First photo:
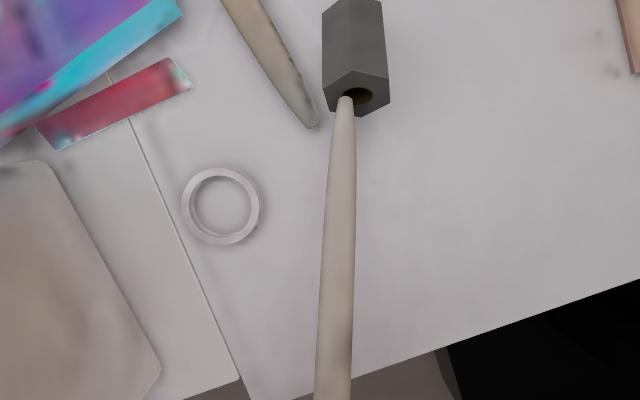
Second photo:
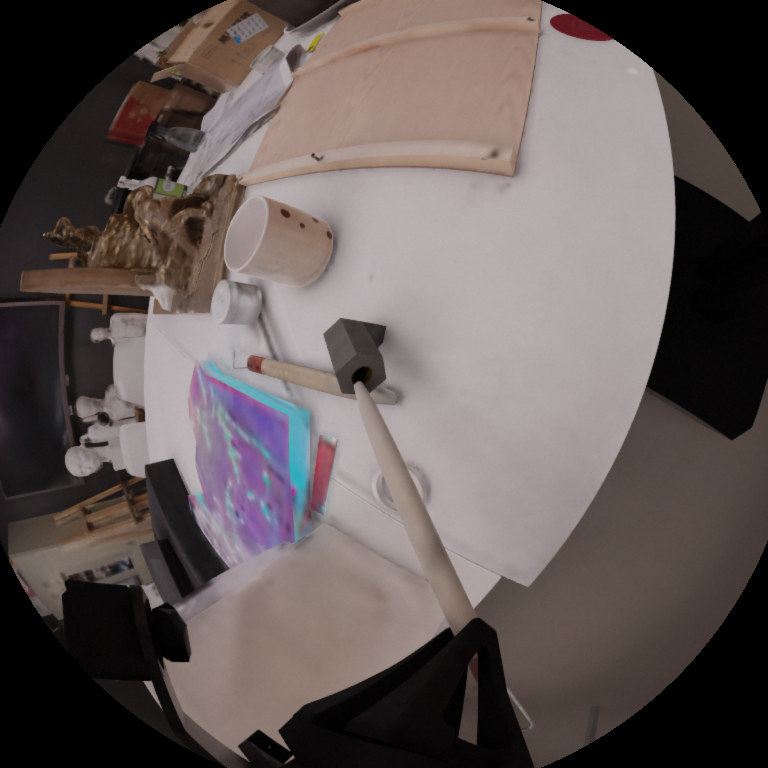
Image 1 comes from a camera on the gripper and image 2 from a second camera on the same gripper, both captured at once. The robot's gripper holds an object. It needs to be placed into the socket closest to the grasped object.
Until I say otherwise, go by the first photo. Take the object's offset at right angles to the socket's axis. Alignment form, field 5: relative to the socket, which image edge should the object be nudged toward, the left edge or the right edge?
Right edge

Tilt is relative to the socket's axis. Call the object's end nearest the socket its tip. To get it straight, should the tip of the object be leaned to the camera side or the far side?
Lean it 4° to the far side.

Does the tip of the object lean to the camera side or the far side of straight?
It leans to the camera side, by 4°.

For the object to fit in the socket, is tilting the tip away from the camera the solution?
Yes

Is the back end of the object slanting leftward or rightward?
It slants leftward.

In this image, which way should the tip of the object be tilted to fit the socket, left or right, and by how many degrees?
Left, 4 degrees

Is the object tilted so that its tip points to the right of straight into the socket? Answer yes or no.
yes
